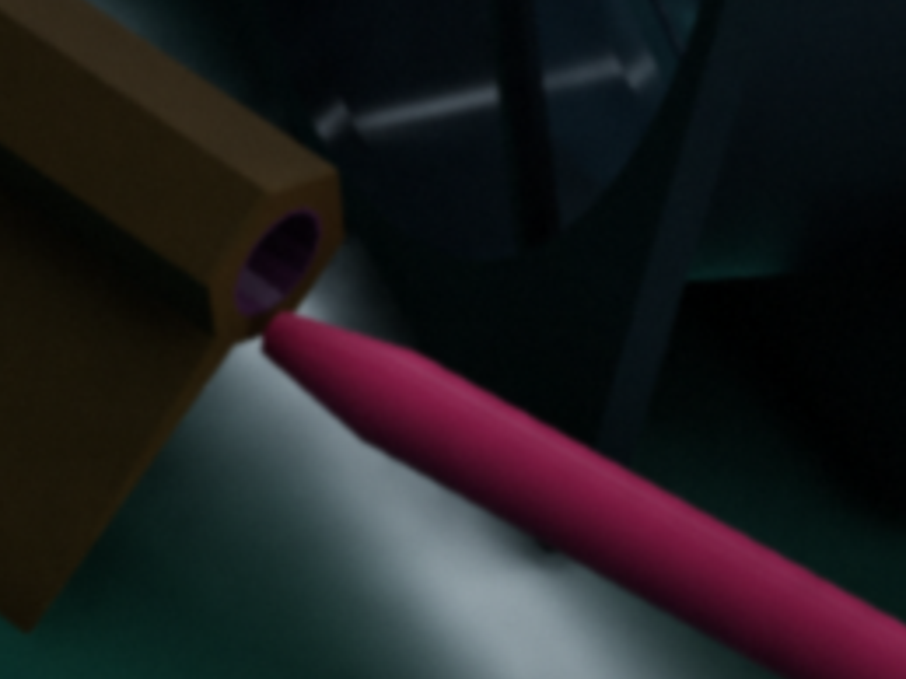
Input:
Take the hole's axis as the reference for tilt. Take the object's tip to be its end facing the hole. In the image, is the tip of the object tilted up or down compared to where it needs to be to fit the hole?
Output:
down

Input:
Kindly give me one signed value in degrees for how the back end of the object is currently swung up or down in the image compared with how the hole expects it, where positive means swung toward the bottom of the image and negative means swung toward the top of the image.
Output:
-5°

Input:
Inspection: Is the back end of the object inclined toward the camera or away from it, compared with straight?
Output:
The back end is inclined 3° away from the camera.

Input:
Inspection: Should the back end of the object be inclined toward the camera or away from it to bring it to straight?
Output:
The back end should be inclined 3° toward the camera.

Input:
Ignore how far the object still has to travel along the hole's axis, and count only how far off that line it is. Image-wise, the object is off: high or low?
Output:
Low

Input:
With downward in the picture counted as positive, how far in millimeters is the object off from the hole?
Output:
+4.8 mm

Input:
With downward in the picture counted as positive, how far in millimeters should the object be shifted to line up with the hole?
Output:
-4.8 mm

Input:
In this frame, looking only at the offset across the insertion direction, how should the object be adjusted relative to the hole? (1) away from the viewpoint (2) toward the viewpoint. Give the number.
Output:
2

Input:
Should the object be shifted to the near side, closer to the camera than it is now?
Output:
Yes
